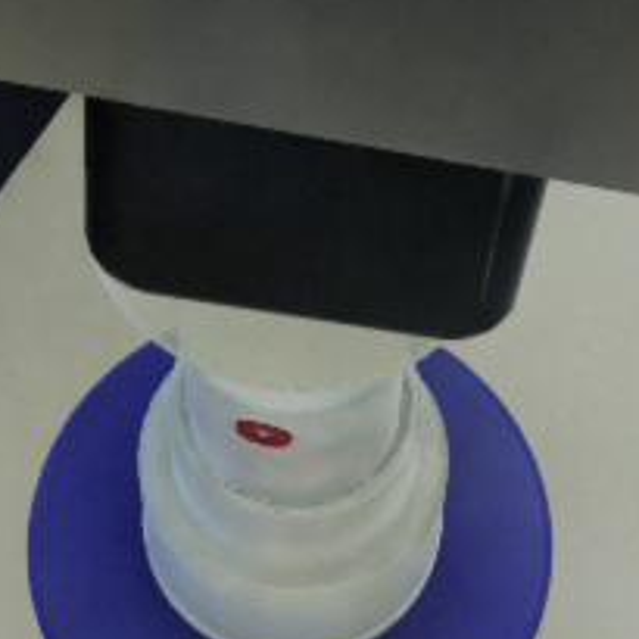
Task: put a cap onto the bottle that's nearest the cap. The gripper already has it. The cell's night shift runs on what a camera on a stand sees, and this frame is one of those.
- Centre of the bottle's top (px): (292, 306)
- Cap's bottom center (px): (289, 227)
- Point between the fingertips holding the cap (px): (320, 79)
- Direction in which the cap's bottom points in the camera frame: [-0.22, 0.51, 0.83]
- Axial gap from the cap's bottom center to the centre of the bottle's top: 25 mm
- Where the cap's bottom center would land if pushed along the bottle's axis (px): (290, 383)
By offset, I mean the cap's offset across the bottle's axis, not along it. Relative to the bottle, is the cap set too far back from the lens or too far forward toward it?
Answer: Too far forward toward the lens, 6 mm.
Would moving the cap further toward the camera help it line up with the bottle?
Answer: No
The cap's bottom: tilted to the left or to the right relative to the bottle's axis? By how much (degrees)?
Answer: 6 degrees left
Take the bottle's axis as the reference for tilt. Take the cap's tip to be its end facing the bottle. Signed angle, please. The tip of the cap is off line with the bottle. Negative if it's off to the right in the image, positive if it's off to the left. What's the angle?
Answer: 6°
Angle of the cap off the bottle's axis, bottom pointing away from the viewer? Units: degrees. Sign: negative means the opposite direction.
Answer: -10
